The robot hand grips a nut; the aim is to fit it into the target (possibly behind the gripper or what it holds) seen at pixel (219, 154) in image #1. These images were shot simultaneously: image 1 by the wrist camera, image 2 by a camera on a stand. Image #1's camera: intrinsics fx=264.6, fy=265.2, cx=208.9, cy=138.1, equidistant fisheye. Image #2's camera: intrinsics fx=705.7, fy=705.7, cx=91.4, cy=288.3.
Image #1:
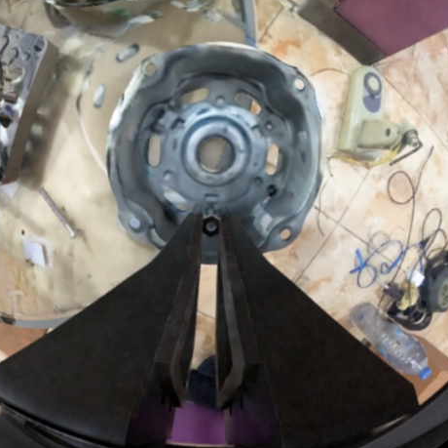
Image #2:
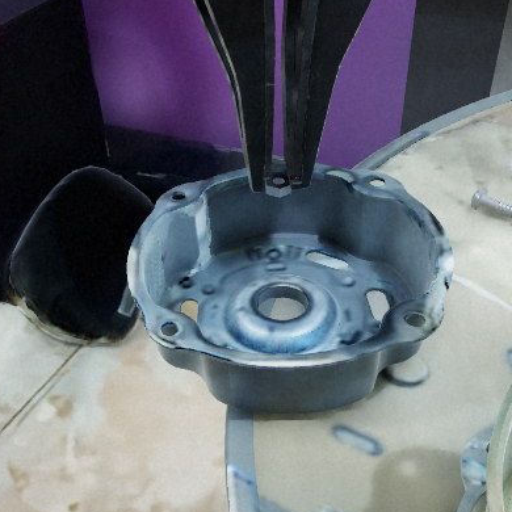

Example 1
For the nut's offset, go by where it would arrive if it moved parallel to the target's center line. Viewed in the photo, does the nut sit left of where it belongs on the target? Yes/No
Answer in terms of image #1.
Yes

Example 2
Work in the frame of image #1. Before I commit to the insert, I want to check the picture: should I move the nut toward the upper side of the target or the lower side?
Move it toward the upper side in the picture.

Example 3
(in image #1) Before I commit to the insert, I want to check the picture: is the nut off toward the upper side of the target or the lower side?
It's off toward the lower side in the picture.

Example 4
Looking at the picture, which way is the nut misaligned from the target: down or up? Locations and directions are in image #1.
Down
